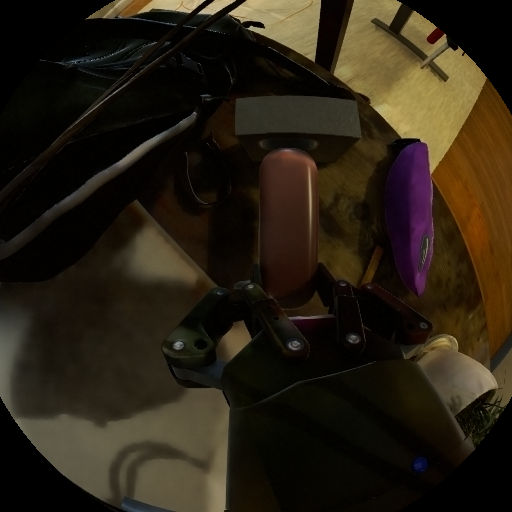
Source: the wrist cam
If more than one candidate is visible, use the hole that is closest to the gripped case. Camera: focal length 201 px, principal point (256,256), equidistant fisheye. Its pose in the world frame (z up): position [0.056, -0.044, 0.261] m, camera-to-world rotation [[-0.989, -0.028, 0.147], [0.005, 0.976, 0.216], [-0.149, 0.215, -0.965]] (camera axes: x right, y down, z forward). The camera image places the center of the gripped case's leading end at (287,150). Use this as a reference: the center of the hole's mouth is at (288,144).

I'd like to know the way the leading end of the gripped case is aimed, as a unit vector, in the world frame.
[0.00, -0.99, -0.12]
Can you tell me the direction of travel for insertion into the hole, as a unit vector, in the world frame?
[0.00, -1.00, 0.00]
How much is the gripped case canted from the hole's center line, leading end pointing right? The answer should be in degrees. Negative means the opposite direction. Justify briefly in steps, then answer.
Leading end at (287,150)
50 mm back along its center line: (288,204)
If it were straight, that would be at (288,205)
The difference has a component of 0.3 px right
At about 1.15 px/mm, that's 0.3 / 1.15 = 0.3 mm
Its back end leans asin(0.3 / 50) = 0° that way
So: 0
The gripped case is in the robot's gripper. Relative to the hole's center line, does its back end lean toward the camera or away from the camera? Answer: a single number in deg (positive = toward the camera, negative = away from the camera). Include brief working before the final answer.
If it were straight, the gripped case would be seen about 73° from end-on
It's seen about 65° from end-on
Its back end leans 73 - 65 = 8° toward the camera, so its leading end points away from the camera
So: 8
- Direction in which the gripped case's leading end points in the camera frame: [0.01, -1.00, -0.10]
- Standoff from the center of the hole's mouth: 11.0 mm
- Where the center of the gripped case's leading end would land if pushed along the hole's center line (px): (287,139)
